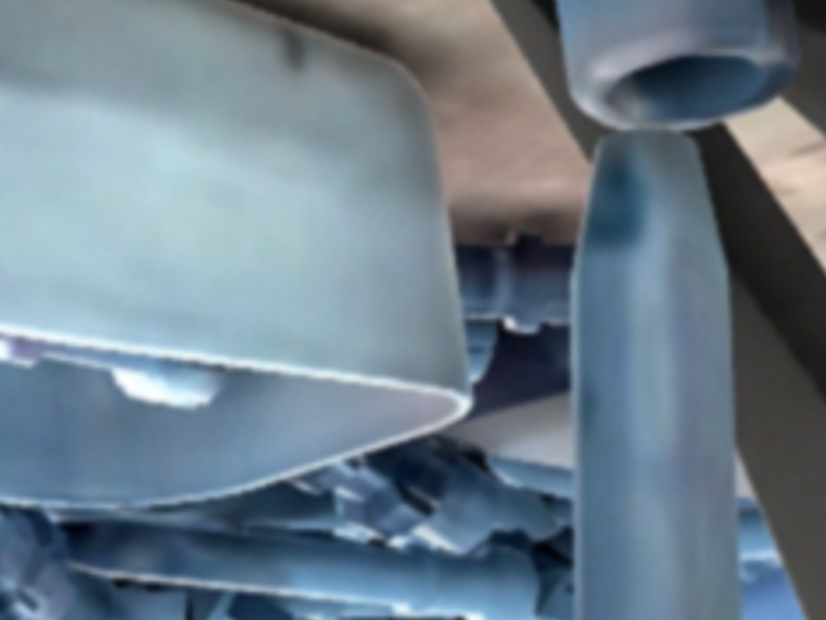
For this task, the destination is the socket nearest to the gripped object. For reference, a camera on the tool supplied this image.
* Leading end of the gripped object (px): (645, 146)

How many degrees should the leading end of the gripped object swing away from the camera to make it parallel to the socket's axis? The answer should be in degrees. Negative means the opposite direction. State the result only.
-1
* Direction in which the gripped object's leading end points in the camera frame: [-0.03, -0.98, 0.21]
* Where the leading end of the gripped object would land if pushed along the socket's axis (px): (641, 116)

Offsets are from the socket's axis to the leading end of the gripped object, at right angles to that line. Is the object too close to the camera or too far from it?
Too far

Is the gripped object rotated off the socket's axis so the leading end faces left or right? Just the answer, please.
Right

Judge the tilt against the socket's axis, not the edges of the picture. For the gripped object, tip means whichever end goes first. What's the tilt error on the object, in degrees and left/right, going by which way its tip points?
6° right
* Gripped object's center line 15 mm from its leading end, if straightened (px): (677, 361)
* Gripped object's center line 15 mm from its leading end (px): (651, 363)
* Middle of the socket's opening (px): (687, 88)
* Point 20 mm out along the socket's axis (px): (732, 383)
